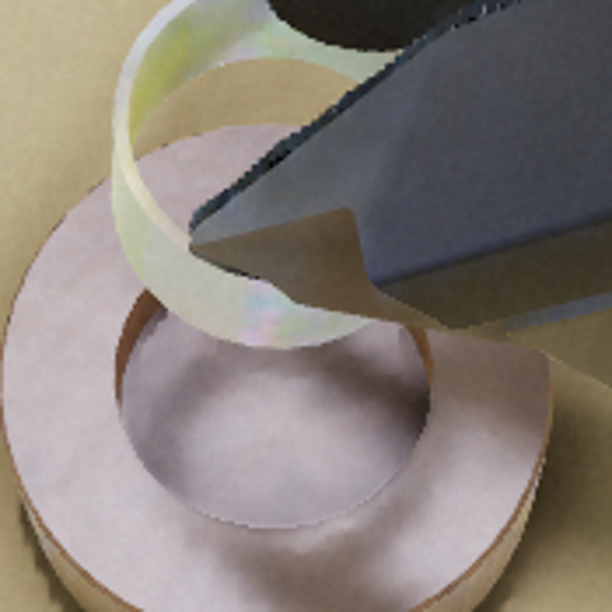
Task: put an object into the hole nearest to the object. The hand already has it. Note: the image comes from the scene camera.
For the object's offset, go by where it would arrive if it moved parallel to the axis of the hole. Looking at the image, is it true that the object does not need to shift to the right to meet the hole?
Yes
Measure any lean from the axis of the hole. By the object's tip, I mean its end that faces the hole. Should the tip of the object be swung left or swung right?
It should be swung right.
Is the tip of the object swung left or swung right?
It's swung left.
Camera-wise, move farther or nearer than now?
Nearer
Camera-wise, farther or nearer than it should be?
Farther
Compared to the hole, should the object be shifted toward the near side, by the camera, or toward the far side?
Toward the near side, 1.6 mm.
